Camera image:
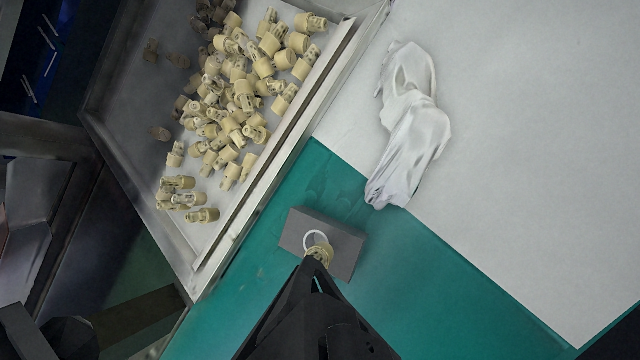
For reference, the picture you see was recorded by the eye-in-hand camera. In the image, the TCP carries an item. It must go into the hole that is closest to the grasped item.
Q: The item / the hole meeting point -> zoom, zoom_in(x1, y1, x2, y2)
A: zoom_in(280, 200, 380, 300)
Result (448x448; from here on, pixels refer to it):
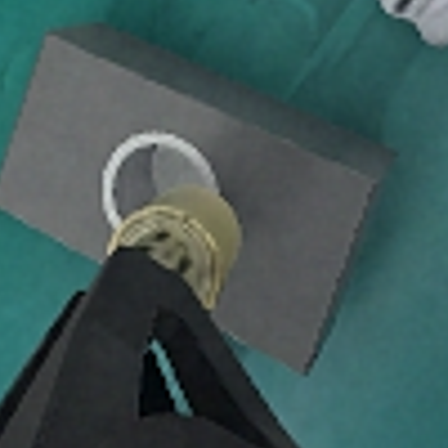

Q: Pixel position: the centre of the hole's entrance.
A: (159, 195)

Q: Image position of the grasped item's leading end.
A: (193, 231)

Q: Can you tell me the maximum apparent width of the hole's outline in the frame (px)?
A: 107 px

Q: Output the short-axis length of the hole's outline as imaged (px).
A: 93 px

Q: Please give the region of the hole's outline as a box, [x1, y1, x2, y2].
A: [112, 144, 208, 248]

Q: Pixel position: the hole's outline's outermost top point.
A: (159, 143)

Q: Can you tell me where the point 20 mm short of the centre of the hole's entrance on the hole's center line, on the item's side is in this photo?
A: (122, 220)

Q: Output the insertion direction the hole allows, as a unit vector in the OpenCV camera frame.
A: [0.36, 0.04, 0.93]

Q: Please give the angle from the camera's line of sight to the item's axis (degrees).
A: 25.9°

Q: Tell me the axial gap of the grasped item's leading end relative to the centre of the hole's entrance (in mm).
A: 12.5 mm

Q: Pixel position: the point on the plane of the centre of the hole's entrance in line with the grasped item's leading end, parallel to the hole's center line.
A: (213, 215)

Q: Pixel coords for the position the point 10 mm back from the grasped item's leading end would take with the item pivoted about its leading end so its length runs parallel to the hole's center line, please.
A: (176, 246)

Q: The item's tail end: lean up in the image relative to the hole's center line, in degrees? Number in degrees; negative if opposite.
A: -2.8

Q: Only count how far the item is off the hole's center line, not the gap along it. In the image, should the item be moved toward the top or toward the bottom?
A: Top
